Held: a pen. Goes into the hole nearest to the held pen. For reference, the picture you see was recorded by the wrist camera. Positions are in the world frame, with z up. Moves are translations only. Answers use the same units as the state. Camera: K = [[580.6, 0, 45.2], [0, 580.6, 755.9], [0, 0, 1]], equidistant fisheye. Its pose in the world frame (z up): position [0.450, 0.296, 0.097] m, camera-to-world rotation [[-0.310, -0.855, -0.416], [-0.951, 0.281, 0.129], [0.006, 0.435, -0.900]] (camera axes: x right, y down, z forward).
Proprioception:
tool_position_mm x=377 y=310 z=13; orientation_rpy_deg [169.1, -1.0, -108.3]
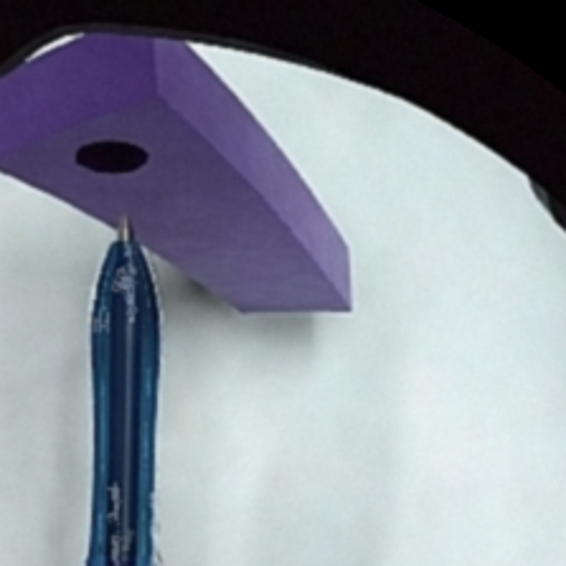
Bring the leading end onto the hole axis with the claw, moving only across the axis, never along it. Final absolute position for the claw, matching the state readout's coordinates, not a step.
x=377 y=311 z=8
